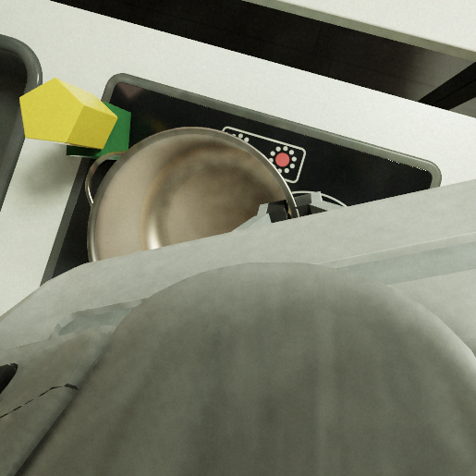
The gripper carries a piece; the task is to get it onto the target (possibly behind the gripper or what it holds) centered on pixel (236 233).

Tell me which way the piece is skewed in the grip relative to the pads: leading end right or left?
Right
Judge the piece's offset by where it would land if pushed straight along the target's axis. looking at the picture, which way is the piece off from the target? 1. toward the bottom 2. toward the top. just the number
2
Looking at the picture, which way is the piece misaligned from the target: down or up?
Up
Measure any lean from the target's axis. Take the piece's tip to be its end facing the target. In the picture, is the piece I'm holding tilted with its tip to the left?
No
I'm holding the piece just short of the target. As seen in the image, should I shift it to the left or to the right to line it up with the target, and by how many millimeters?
To the right, 4 mm
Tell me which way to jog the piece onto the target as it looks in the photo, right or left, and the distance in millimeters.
Right, 4 millimeters
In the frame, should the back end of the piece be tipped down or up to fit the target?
up
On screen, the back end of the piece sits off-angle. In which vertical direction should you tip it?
Up
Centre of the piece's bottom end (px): (221, 224)
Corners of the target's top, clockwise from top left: (115, 80), (434, 172), (370, 402), (46, 291)
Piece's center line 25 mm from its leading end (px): (208, 231)
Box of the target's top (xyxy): [46, 80, 434, 402]
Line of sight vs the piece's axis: 21°
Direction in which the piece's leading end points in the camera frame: [0.17, 0.03, 0.99]
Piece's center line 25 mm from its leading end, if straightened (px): (212, 229)
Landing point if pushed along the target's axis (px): (231, 219)
